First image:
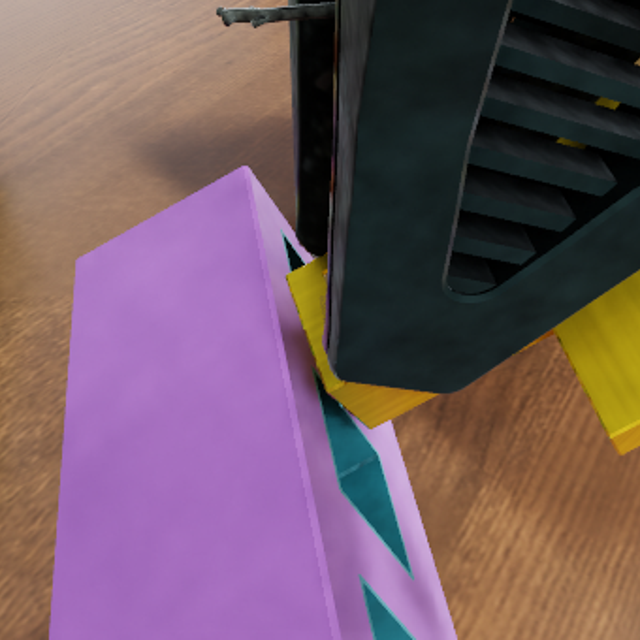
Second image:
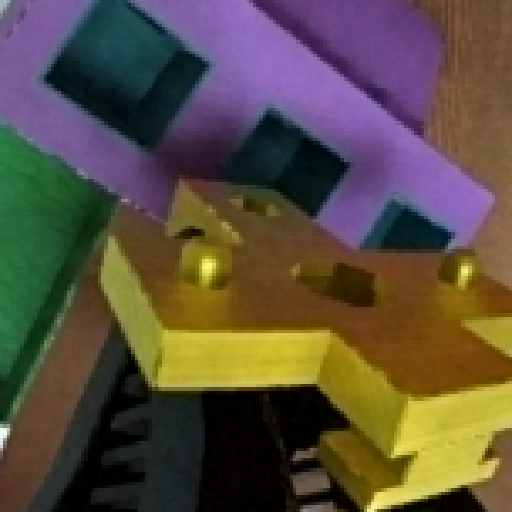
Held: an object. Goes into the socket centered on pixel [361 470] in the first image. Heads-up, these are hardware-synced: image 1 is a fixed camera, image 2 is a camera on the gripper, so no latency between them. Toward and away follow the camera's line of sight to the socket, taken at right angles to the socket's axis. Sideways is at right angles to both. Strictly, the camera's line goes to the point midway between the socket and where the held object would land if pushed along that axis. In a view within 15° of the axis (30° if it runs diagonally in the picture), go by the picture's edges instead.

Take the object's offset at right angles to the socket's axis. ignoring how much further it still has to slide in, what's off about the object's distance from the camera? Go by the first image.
it's too close
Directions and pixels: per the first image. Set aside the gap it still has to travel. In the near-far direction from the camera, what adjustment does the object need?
Move it farther from the camera.
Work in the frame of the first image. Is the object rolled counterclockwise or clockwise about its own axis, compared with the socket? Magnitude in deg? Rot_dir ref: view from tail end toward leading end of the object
counterclockwise, 22°
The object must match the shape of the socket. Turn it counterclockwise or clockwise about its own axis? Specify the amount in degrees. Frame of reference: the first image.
clockwise, 22°
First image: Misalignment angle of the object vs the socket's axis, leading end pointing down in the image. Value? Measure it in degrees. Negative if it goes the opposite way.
-1
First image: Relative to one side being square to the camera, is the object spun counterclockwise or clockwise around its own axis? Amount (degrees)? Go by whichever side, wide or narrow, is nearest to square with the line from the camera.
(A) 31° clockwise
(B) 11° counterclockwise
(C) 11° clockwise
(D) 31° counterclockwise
A
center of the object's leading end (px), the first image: (327, 353)
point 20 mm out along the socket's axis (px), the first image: (515, 385)
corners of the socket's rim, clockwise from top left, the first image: (314, 371), (378, 455), (411, 575), (341, 488)
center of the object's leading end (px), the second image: (217, 221)
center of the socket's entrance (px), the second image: (284, 177)
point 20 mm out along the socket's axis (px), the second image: (346, 222)
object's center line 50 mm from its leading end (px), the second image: (416, 410)
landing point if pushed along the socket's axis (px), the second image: (211, 214)
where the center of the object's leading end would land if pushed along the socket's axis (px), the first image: (303, 366)
